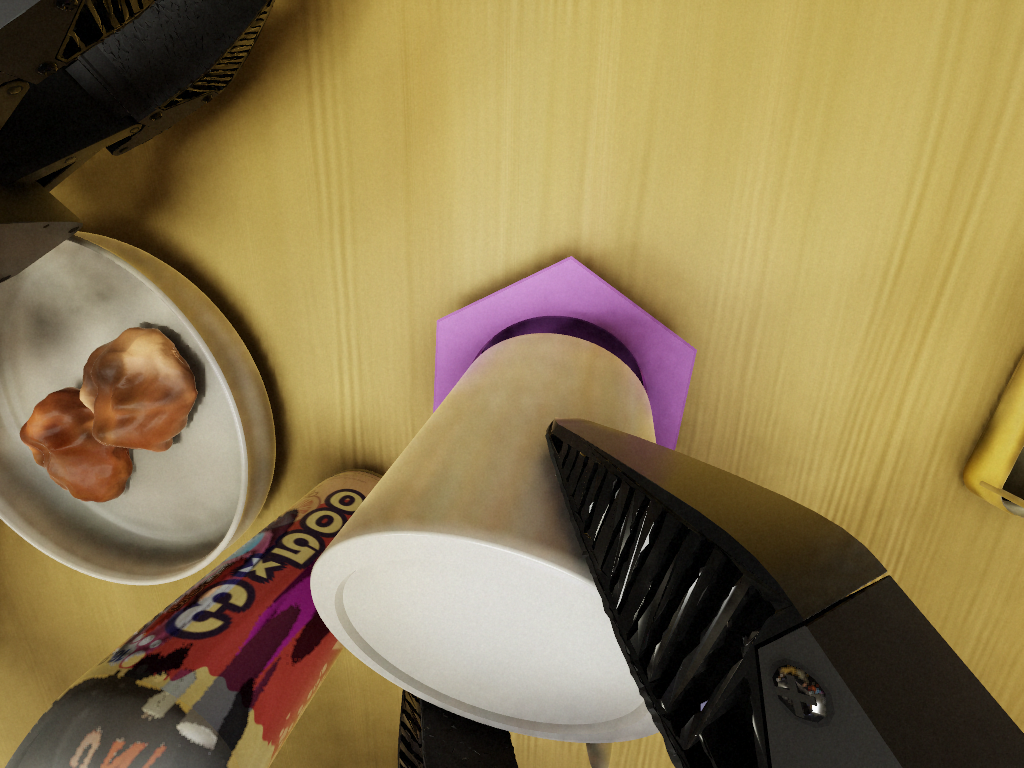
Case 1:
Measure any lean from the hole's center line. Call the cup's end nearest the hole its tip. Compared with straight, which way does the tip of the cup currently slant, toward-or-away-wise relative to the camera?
Toward the camera
